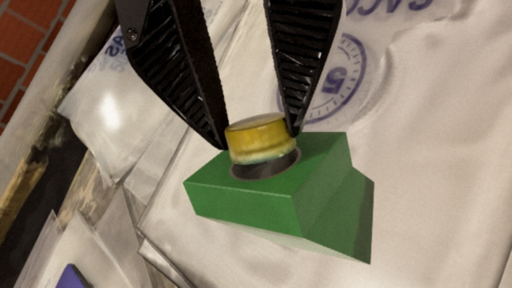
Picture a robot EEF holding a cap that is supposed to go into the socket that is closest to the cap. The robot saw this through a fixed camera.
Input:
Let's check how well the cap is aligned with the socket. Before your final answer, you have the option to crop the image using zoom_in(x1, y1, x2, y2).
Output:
zoom_in(200, 80, 320, 200)
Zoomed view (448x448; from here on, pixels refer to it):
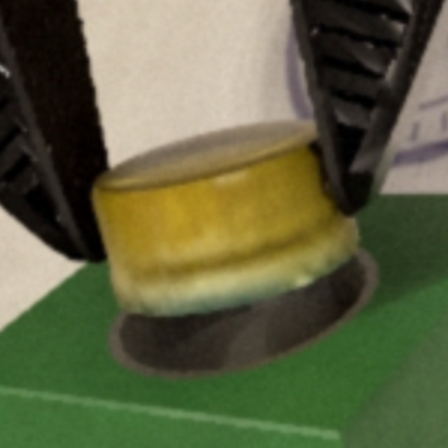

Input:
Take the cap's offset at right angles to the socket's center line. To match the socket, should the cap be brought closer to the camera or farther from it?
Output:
Closer

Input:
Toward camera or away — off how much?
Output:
1.6 mm away from the camera.

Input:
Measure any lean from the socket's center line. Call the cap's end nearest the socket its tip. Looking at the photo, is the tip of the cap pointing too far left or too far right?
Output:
It's pointing too far left.

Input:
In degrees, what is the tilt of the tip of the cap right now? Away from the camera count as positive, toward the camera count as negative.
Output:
-8°

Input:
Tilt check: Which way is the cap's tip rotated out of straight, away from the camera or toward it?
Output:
The tip is rotated 8° toward the camera.

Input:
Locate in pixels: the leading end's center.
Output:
[237, 268]

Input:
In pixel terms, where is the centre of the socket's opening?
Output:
[241, 302]

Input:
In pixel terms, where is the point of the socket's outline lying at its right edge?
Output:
[364, 264]

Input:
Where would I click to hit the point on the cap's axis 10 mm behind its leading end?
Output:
[216, 184]

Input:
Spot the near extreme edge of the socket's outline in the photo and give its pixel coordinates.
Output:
[259, 360]

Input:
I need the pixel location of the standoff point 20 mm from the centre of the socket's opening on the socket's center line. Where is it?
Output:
[192, 141]

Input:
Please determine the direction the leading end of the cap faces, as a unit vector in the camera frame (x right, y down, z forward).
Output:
[0.24, 0.94, 0.24]

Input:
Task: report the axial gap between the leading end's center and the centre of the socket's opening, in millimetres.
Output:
3.4 mm

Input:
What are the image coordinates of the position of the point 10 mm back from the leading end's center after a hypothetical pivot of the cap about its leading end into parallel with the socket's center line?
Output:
[213, 189]

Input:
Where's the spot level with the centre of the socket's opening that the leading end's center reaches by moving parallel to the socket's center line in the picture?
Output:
[245, 294]
